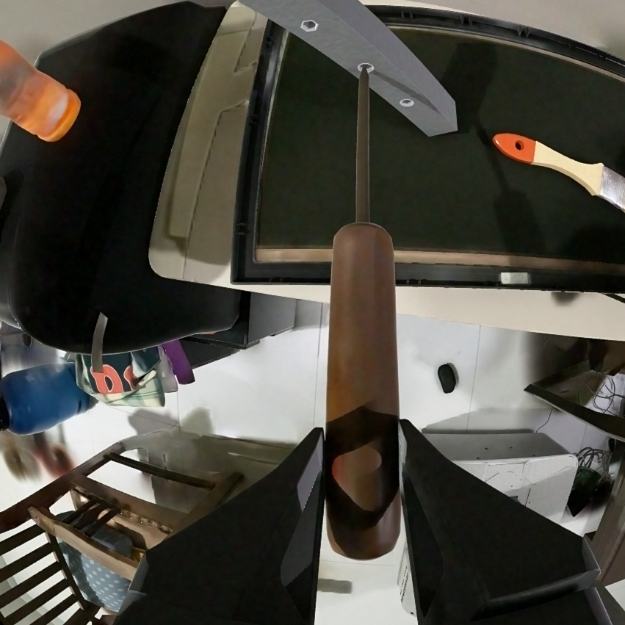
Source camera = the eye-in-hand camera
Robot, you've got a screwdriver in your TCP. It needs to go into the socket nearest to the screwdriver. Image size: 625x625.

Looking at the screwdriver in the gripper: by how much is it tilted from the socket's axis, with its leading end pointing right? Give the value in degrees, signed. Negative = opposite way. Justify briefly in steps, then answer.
Leading end at (364, 68)
50 mm back along its center line: (363, 127)
If it were straight, that would be at (361, 142)
The difference has a component of 1.5 px right
At about 2.06 px/mm, that's 1.5 / 2.06 = 0.7 mm
Its rear end leans asin(0.7 / 50) = 1° that way, so its leading end points left
So: -1
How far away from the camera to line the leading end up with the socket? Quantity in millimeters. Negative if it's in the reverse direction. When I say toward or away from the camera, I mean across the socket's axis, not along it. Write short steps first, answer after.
Leading end at (364, 68), socket at (365, 67)
Gap along the axis ≈ 2.0 mm
Pushed straight in, it lands at (364, 66)
Its miss has a component of 1.6 px towards the camera
Scale that way ≈ 1.05 px/mm
Offset = 1.6 / 1.05 = 1.5 mm
So: +1.5
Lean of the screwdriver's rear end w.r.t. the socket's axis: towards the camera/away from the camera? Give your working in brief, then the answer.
If it were straight, the screwdriver would be seen about 50° from end-on
It's seen about 35° from end-on
Its rear end leans 50 - 35 = 15° towards the camera, so its leading end points away from the camera
So: Towards
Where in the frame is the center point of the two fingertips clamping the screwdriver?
(361, 437)
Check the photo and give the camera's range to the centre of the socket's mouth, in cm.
20.6 cm
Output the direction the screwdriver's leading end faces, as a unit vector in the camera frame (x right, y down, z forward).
[0.00, -0.97, 0.26]
